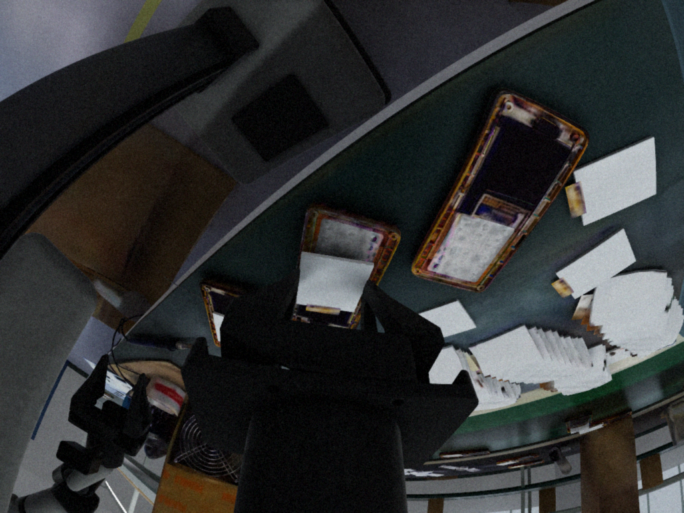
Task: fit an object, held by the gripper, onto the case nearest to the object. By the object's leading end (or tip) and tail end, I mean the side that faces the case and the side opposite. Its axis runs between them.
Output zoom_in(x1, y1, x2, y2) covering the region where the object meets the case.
zoom_in(190, 60, 500, 370)
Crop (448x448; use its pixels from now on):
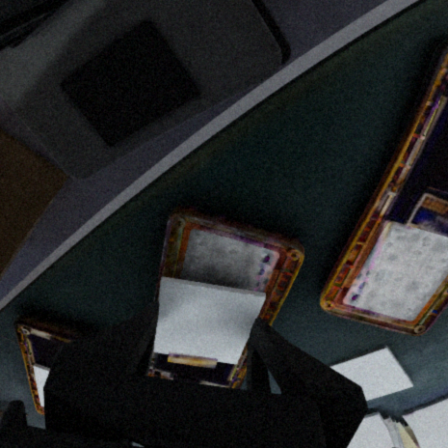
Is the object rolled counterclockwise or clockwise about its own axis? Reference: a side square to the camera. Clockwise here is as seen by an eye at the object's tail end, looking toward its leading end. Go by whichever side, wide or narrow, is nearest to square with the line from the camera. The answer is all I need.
clockwise
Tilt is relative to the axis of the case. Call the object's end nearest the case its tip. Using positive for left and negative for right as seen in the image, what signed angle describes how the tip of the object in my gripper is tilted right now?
5.5°
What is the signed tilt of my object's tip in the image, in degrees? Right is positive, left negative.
-5.5°
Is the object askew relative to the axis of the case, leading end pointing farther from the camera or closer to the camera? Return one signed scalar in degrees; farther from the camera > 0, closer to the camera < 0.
-6.5
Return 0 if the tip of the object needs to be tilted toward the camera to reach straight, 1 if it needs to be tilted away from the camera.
1
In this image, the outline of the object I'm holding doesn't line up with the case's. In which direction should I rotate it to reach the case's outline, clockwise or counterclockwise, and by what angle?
Clockwise, 1.8°.
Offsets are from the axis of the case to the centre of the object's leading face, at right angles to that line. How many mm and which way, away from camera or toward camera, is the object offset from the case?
11.4 mm toward the camera.
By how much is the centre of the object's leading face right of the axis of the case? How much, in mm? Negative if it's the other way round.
-1.8
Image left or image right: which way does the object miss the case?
Image left
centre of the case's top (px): (207, 327)
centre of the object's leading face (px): (203, 323)
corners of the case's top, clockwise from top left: (165, 207), (310, 246), (233, 402), (139, 379)
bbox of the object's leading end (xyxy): [154, 275, 266, 360]
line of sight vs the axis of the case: 51.3°
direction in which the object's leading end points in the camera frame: [0.07, -0.79, 0.61]
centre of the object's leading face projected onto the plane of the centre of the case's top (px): (206, 311)
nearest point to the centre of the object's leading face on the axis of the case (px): (204, 339)
